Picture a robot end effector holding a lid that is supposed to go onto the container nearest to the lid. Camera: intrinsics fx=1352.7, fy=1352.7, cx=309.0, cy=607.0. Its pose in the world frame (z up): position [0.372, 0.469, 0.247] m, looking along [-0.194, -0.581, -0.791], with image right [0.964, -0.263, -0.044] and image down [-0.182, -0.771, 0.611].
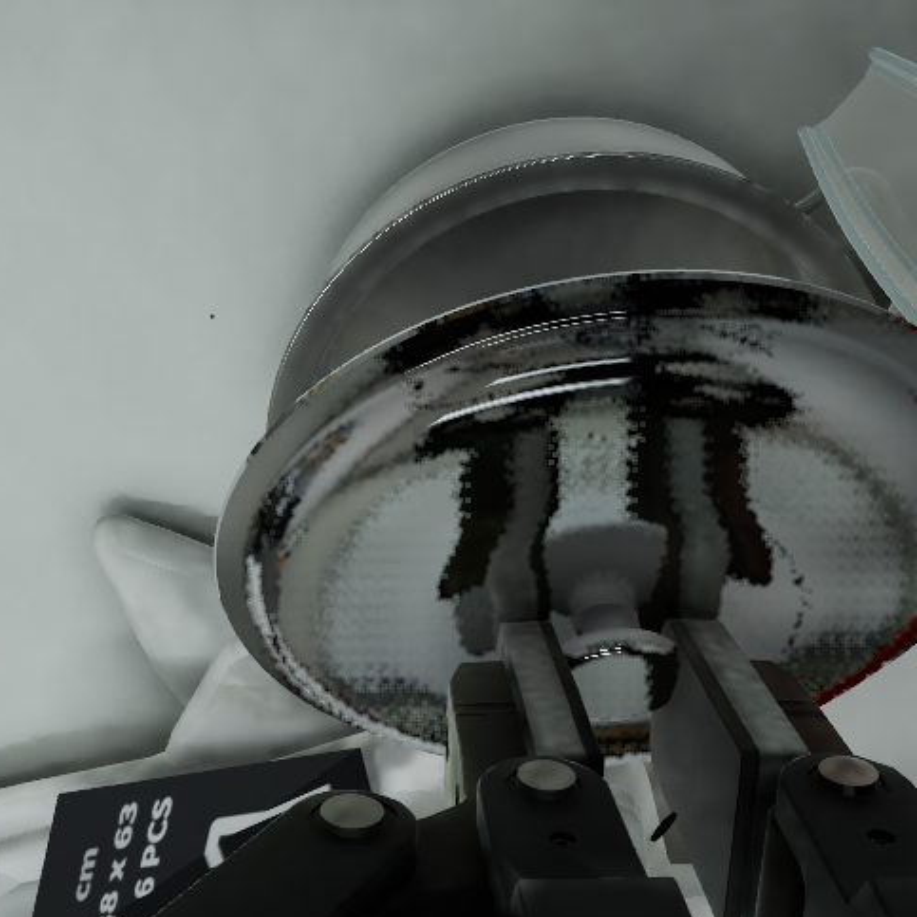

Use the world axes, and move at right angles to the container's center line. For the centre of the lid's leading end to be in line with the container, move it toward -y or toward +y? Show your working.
Move to the right ≈ -0.1 mm, along [1.00, 0.03, 0.00]
Move further from the camera ≈ 15.1 mm, along [0.03, -1.00, 0.00]
y: -0.1 × 0.03 + 15.1 × -1.0 = -15.1 mm
So: -y
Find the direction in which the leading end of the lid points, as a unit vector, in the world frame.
[0.04, 0.29, -0.96]
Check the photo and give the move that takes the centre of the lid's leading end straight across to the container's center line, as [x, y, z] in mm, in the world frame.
[0.3, -15.1, 0.0]
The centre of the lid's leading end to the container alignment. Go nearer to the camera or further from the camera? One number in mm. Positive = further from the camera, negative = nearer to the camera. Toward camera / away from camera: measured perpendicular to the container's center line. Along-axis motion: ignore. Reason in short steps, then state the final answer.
Leading end at [596, 566], container at [573, 460]
Gap along the axis ≈ 49.6 mm
Pushed straight on, it lands at [557, 379]
Its miss has a component of 81.9 px nearer to the camera
Scale that way ≈ 5.42 px/mm
Offset = 81.9 / 5.42 = 15.1 mm
So: 15.1
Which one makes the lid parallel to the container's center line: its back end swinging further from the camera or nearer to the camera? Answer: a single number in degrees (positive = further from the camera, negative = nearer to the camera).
-17
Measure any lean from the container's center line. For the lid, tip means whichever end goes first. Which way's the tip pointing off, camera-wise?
Toward the camera.
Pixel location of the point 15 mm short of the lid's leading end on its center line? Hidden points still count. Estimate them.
[611, 665]
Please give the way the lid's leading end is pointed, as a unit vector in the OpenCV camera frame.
[0.01, -0.82, 0.58]
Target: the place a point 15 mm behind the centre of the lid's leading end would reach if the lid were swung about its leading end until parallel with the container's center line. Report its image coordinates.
[612, 640]
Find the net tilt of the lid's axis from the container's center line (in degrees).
17°
